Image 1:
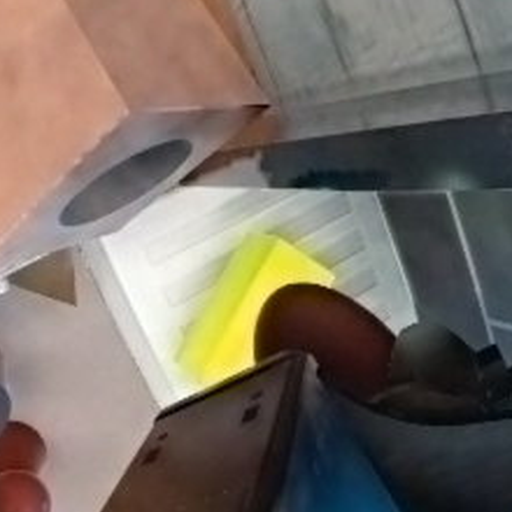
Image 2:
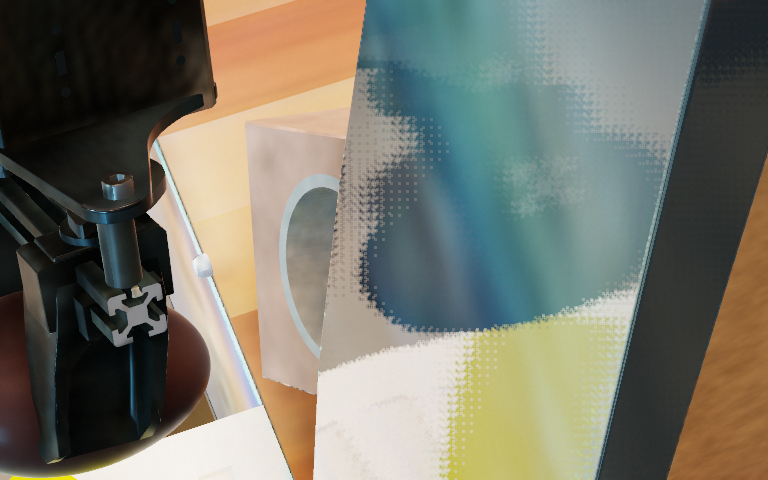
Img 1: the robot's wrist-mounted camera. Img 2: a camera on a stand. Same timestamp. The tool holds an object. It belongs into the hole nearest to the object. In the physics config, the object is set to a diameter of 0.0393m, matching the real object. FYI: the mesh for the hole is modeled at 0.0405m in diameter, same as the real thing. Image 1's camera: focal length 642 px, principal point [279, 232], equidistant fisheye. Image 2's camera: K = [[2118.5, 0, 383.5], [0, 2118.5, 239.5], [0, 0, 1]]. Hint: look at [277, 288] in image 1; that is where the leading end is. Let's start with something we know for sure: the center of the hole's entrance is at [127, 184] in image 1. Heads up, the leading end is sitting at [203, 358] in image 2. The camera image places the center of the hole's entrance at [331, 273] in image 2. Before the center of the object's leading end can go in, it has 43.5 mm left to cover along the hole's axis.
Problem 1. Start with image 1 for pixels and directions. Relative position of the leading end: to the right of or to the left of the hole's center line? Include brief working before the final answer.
Leading end at [277, 288], hole at [127, 184]
Gap along the axis ≈ 43.5 mm
Pushed straight in, it lands at [187, 146]
Its miss has a component of 71.8 px to the right
Scale that way ≈ 3.84 px/mm
Offset = 71.8 / 3.84 = 18.7 mm
Answer: Right
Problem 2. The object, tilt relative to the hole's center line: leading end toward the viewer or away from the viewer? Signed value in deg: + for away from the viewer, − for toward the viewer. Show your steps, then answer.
If it were straight, the object would be seen about 90° from end-on
It's seen about 87° from end-on
Its tail end leans 90 - 87 = 3° toward the viewer, so its leading end points away from the viewer
Answer: 3
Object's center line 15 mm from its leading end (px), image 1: [309, 338]
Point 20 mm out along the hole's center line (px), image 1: [166, 249]
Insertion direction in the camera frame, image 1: [-0.54, -0.84, 0.07]
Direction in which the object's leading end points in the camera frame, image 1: [-0.53, -0.84, 0.13]
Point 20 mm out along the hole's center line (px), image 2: [257, 287]
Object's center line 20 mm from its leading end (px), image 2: [121, 371]
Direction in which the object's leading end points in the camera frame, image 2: [0.82, -0.10, 0.57]
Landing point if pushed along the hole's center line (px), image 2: [371, 324]
